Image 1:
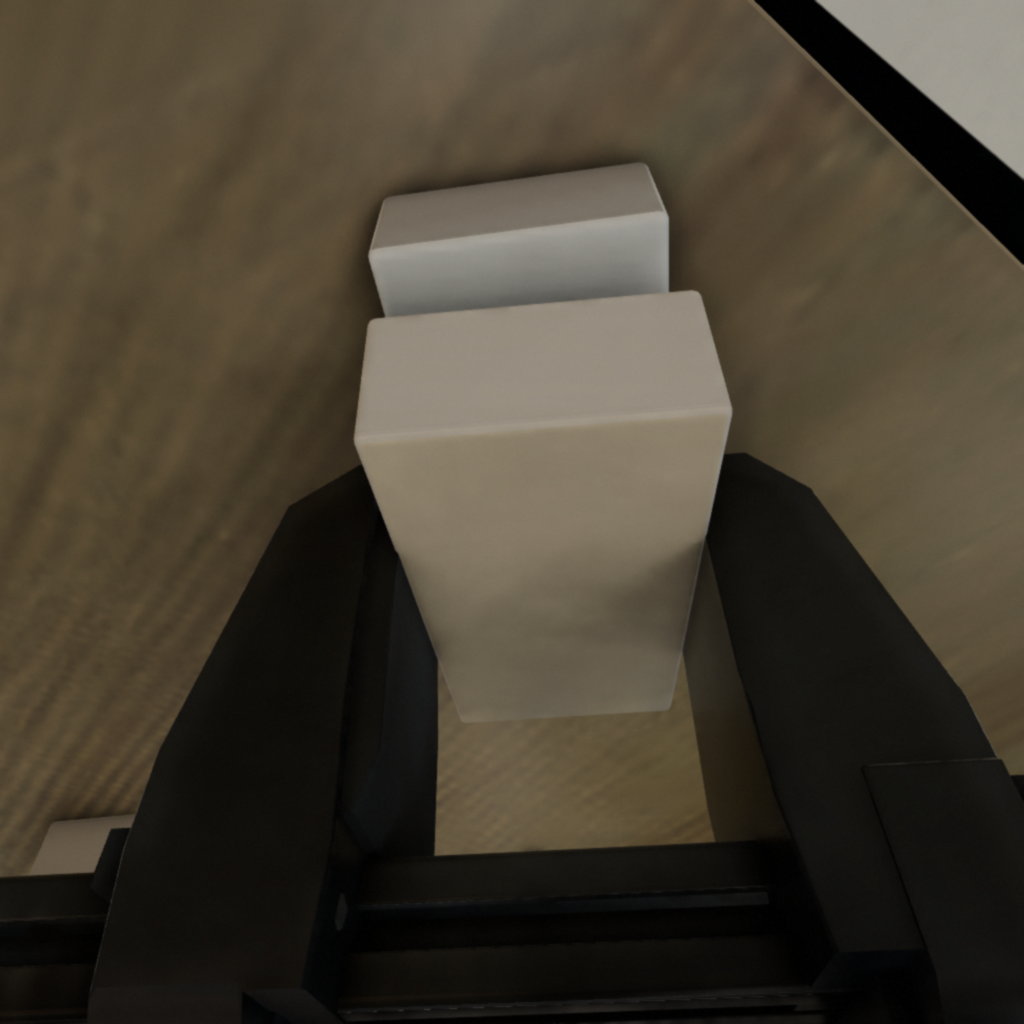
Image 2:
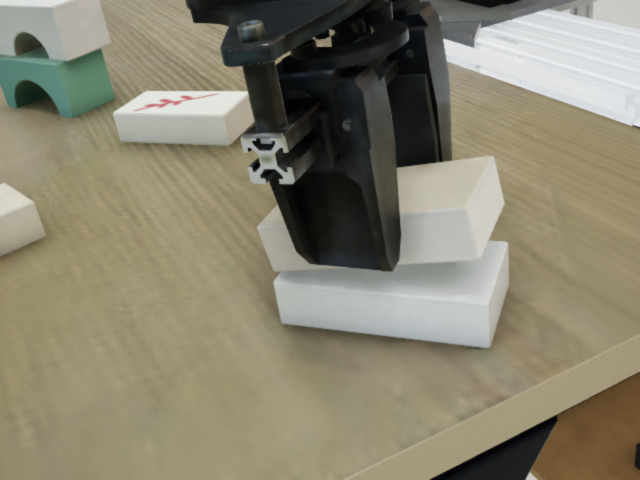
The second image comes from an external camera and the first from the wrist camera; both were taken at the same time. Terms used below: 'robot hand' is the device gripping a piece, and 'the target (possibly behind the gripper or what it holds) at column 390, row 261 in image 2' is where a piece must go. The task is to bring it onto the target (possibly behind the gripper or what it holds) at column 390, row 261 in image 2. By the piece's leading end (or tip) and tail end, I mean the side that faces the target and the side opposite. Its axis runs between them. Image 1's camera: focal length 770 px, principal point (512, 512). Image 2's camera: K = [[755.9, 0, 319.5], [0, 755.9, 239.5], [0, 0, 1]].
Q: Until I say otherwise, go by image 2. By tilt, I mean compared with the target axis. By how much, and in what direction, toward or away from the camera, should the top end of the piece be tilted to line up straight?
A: 4° toward the camera
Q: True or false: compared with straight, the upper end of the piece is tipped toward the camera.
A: False
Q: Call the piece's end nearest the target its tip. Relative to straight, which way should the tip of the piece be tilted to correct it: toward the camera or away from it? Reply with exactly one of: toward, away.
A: away
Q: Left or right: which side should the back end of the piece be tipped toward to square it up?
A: Right
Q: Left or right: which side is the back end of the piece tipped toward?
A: Left
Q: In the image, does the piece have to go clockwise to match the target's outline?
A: No.
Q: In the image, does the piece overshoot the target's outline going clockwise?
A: Yes.
